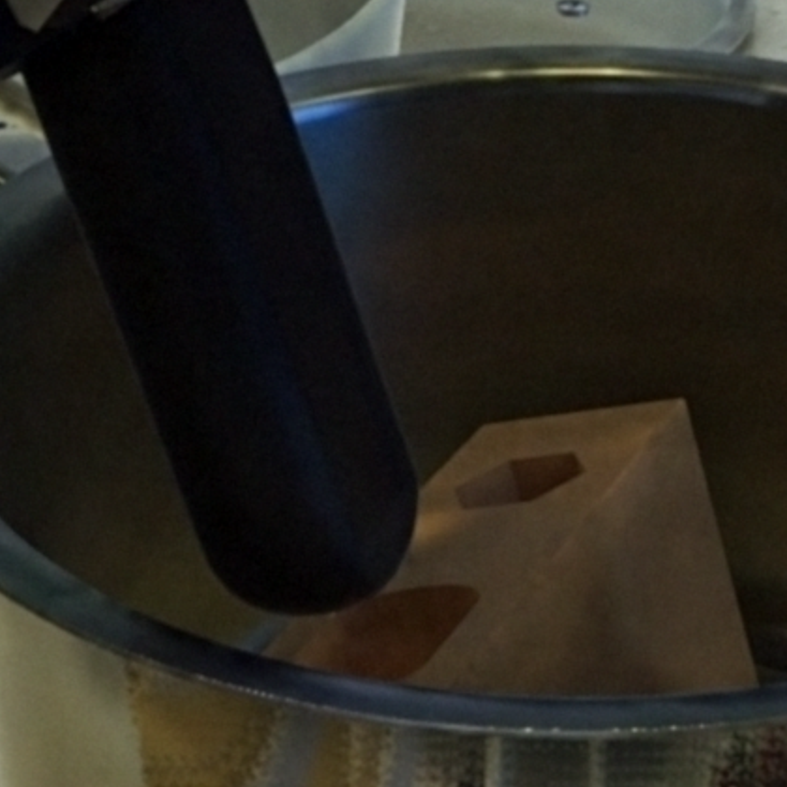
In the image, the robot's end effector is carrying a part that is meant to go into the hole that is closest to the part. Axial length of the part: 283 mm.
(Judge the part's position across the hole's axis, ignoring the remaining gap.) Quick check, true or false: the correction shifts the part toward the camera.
False
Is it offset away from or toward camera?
Toward
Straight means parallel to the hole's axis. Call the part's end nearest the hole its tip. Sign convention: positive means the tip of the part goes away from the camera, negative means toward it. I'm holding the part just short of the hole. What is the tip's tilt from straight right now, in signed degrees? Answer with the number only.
-3
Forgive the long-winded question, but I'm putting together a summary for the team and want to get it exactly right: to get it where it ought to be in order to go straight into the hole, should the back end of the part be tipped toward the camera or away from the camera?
Toward
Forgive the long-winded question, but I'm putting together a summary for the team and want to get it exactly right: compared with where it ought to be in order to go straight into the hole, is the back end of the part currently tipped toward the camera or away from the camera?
Away
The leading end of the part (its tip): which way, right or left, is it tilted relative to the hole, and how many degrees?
Right, 3°
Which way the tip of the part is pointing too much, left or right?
It points too much to the right.
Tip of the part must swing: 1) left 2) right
1
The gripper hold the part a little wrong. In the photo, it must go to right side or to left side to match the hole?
Right side
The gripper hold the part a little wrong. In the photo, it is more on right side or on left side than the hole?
Left side
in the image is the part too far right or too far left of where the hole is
too far left
